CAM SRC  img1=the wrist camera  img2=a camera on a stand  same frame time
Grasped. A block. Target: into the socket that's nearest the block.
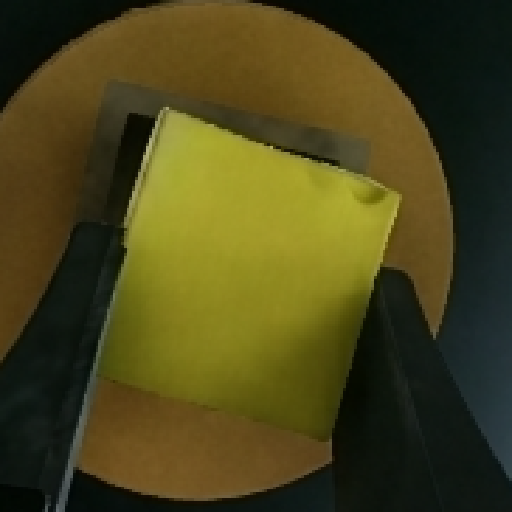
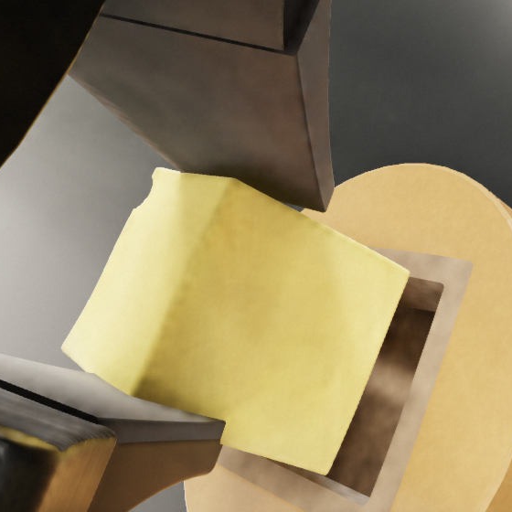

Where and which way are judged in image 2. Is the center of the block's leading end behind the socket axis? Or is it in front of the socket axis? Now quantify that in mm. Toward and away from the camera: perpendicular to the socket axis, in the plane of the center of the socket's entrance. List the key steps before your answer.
Image 2: leading end at (317, 347), socket at (333, 367)
Image 1: leading end at (226, 250), socket at (211, 248)
Let g be the gap along the axis, d the offset away from image 2's camera, and s the offset downward in image 2
s ≈ -1.8 mm
In image 2 it looks 4.0 mm out along the axis: 0.75 g + 0.66 d + 0.01 s = 4.0
In image 1 it looks 0.9 mm out along the axis: 0.22 g - 0.81 d - 0.54 s = 0.9
Solving: g = 4.3 mm, d = 1.2 mm
Answer: behind, 1.2 mm
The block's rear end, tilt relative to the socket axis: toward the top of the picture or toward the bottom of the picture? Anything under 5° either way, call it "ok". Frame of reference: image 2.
ok
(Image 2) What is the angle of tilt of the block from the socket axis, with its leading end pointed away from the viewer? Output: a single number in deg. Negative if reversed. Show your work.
If it were straight, the block would be seen about 51° from end-on
It's seen about 57° from end-on
Its rear end leans 57 - 51 = 6° away from the viewer, so its leading end points toward the viewer
Answer: -6
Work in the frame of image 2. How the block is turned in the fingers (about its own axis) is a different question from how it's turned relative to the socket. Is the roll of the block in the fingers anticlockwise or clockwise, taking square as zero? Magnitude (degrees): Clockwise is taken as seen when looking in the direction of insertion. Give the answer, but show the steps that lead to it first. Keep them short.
Across its leading end, its midline runs from (276, 442) to (356, 256)
Square in the fingers, that would run from (282, 445) to (350, 255)
So it's rolled about 6° clockwise
Answer: clockwise, 6°
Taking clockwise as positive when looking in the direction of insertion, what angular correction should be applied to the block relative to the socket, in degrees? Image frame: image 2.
-5°
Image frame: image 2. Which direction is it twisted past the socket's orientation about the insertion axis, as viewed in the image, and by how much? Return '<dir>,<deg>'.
clockwise,5
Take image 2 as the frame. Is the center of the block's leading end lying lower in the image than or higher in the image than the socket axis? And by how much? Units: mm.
higher, 1.8 mm
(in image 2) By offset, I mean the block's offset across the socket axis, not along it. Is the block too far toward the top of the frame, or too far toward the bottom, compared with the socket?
Too far toward the top
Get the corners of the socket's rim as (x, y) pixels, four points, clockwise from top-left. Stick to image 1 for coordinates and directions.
(126, 112), (344, 157), (295, 383), (74, 342)
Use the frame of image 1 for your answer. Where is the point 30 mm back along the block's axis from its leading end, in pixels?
(242, 274)
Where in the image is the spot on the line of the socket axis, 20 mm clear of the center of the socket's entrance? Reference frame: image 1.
(219, 278)
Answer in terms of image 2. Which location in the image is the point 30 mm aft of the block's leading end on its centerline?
(165, 281)
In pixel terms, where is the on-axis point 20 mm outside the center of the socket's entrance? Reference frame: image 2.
(247, 326)
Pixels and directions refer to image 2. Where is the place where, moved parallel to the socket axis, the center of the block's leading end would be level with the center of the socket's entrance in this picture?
(334, 355)
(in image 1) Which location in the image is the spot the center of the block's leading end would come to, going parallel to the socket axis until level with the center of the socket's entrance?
(224, 244)
